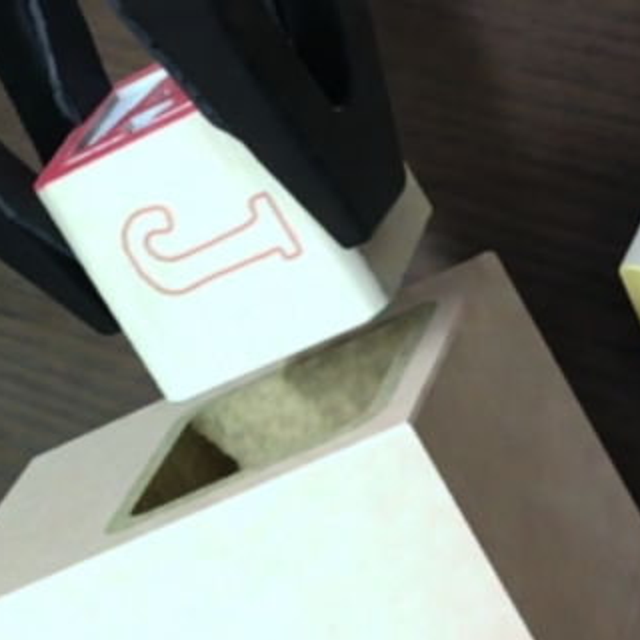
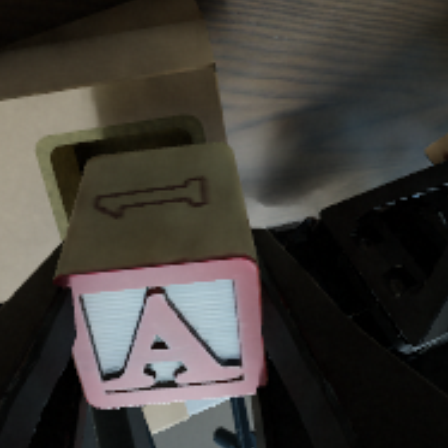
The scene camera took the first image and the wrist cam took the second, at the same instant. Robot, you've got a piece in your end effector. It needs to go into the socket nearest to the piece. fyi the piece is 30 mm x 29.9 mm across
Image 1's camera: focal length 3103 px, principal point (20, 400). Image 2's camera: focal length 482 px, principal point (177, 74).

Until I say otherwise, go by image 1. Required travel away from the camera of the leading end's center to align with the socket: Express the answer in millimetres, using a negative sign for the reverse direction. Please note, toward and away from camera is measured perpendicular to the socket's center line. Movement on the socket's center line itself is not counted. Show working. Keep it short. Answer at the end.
Image 1: leading end at (303, 305), socket at (274, 414)
Image 2: leading end at (167, 208), socket at (132, 199)
Let g be the gap along the axis, d the offset away from image 1's camera, and s the offset to the right in image 1
s ≈ 9.3 mm
In image 1 it looks 9.3 mm out along the axis: 0.97 g + 0.25 d = 9.3
In image 2 it looks 1.0 mm out along the axis: 0.56 g - 0.62 d - 0.54 s = 1.0
Solving: g = 9.8 mm, d = -0.9 mm
Answer: 0.9
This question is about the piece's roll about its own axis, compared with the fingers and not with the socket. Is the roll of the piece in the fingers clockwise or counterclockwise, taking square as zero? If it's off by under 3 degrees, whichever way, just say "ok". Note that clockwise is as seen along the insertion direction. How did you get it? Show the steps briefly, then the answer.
Across its leading end, its midline runs from (196, 352) to (414, 256)
Square in the fingers, that would run from (201, 345) to (410, 264)
So it's rolled about 7° counterclockwise
Answer: counterclockwise
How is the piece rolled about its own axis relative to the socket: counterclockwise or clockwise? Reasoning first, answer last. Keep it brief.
Across its leading end, its midline runs from (196, 352) to (414, 256)
Matched to the socket, that would run from (195, 355) to (414, 254)
So it's rolled about 2° clockwise
Answer: clockwise
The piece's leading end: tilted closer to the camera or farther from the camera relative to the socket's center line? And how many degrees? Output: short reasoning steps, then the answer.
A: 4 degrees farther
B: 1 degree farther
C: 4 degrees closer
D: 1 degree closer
Leading end at (303, 305)
30 mm back along its center line: (171, 89)
If it were straight, that would be at (175, 83)
The difference has a component of 2.6 px closer to the camera
At about 1.25 px/mm, that's 2.6 / 1.25 = 2.1 mm
Its back end leans asin(2.1 / 30) = 4° that way, so its leading end points farther from the camera
Answer: A
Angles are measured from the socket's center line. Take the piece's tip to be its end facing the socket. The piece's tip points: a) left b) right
b
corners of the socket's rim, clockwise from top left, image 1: (193, 412), (419, 310), (364, 417), (123, 523)
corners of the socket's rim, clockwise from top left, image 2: (46, 147), (189, 125), (211, 246), (80, 265)
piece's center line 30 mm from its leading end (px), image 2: (166, 338)
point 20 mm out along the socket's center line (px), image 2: (123, 259)
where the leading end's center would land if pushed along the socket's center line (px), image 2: (167, 183)
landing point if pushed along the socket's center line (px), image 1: (343, 377)
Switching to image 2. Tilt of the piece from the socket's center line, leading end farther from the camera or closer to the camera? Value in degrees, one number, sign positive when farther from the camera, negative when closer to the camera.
-4
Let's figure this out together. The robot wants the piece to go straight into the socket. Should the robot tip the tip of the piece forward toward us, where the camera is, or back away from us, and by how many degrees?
Back away from us, 4 degrees.
